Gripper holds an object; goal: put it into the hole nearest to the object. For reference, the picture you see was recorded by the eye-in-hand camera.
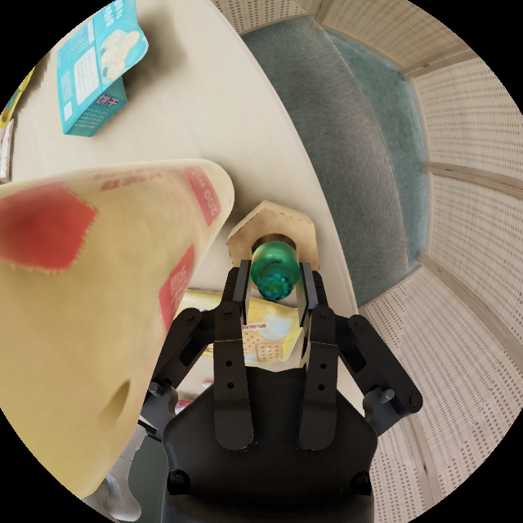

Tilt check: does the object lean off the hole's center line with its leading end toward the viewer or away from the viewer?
toward

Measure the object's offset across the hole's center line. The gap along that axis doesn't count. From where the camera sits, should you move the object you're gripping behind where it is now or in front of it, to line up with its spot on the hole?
Behind
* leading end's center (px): (275,260)
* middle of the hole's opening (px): (274,256)
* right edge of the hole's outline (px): (299,254)
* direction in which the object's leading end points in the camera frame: [0.06, -0.56, 0.83]
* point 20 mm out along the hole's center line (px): (275,269)
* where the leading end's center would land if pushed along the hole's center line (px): (274,254)
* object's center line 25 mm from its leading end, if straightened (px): (276,279)
